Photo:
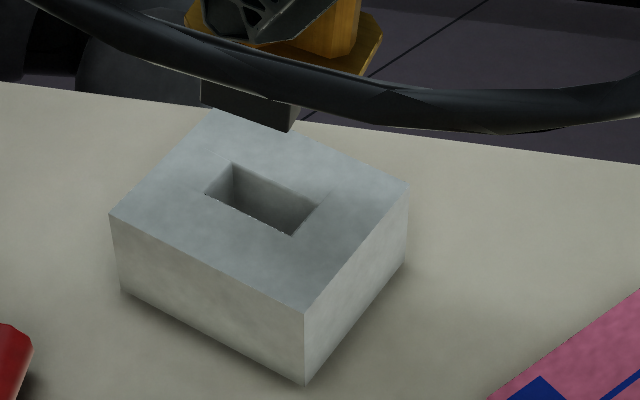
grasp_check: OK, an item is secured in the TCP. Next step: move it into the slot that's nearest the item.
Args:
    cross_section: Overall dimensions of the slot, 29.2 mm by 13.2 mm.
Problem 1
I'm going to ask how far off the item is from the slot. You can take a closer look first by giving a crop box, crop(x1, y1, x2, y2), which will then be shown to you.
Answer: crop(120, 10, 360, 250)
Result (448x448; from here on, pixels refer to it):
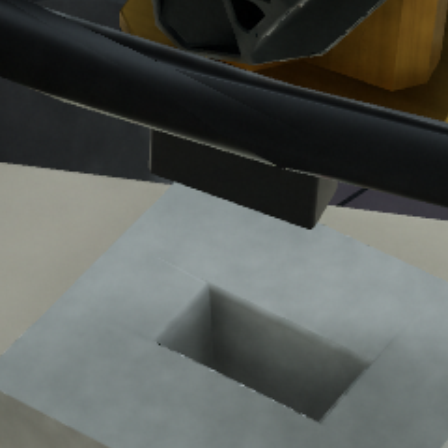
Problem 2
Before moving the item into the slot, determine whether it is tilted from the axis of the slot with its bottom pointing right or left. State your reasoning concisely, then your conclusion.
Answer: Bottom at (242, 183)
10 mm back along its center line: (245, 134)
If it were straight, that would be at (240, 132)
The difference has a component of 5.4 px right
At about 7.09 px/mm, that's 5.4 / 7.09 = 0.8 mm
Its top leans asin(0.8 / 10) = 5° that way, so its bottom points left
Final answer: Left
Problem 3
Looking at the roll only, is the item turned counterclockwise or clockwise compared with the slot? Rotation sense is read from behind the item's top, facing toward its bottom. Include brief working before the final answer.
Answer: Across its bottom, its midline runs from (160, 154) to (325, 212)
Matched to the slot, that would run from (169, 143) to (317, 223)
So it's rolled about 11° counterclockwise
Final answer: Counterclockwise
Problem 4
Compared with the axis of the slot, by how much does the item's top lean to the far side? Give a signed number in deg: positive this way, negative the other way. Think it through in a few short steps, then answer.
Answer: Bottom at (242, 183)
10 mm back along its center line: (245, 134)
If it were straight, that would be at (240, 132)
The difference has a component of 2.4 px to the near side
At about 4.82 px/mm, that's 2.4 / 4.82 = 0.5 mm
Its top leans asin(0.5 / 10) = 3° that way, so its bottom points to the far side
Final answer: -3
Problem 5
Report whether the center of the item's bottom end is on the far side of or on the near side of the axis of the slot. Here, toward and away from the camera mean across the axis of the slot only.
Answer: Far side
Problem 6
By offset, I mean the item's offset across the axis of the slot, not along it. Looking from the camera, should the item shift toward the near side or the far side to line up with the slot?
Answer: Near side
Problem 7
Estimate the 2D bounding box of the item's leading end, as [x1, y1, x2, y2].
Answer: [145, 132, 338, 235]
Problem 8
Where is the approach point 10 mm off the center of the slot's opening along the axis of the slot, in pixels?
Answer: (260, 305)
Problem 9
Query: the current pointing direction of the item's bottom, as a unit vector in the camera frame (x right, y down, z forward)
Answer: [-0.08, 0.64, 0.77]
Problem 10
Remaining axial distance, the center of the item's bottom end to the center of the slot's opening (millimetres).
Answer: 31.1 mm
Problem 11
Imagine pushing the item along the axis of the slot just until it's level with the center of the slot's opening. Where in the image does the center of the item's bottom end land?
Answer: (249, 330)
